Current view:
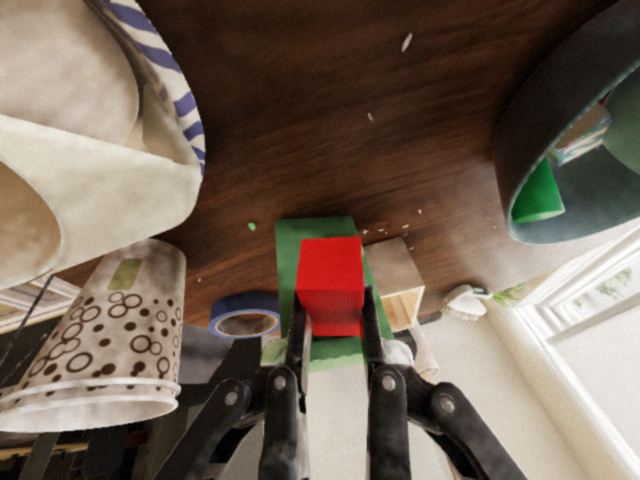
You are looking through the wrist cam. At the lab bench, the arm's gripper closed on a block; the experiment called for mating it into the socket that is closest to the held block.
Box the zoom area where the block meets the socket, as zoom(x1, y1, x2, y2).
zoom(270, 250, 420, 400)
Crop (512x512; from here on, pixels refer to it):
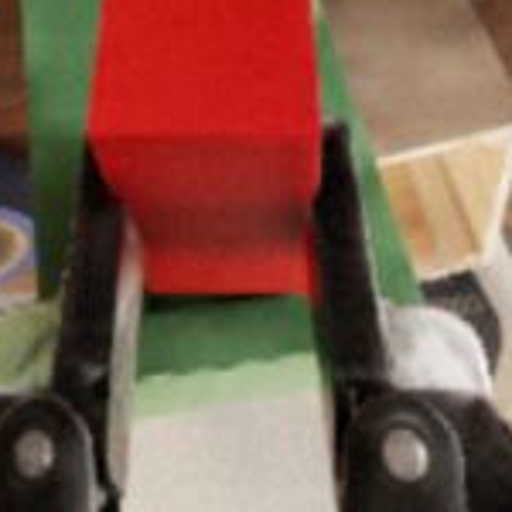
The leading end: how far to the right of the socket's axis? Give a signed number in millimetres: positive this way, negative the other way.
2
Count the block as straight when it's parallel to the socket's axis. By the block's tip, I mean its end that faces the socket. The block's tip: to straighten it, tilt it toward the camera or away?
Toward, by 4°.
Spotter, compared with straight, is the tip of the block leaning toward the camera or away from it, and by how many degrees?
Away from the camera, 4°
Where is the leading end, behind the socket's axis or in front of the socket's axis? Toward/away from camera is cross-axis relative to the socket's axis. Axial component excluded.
in front
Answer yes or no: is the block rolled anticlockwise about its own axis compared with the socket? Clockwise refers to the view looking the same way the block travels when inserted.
no
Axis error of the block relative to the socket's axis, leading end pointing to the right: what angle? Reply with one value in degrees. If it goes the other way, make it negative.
10
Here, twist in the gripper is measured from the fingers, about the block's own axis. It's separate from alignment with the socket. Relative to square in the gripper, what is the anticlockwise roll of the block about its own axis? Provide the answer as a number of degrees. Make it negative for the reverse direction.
-1
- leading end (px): (229, 216)
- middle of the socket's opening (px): (219, 215)
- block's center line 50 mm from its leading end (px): (209, 74)
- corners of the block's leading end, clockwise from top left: (157, 148), (303, 147), (312, 295), (148, 294)
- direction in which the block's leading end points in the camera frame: [0.11, 0.64, 0.76]
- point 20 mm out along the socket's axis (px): (232, 169)
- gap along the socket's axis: 9 mm
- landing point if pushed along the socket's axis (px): (223, 236)
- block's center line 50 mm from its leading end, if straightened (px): (276, 70)
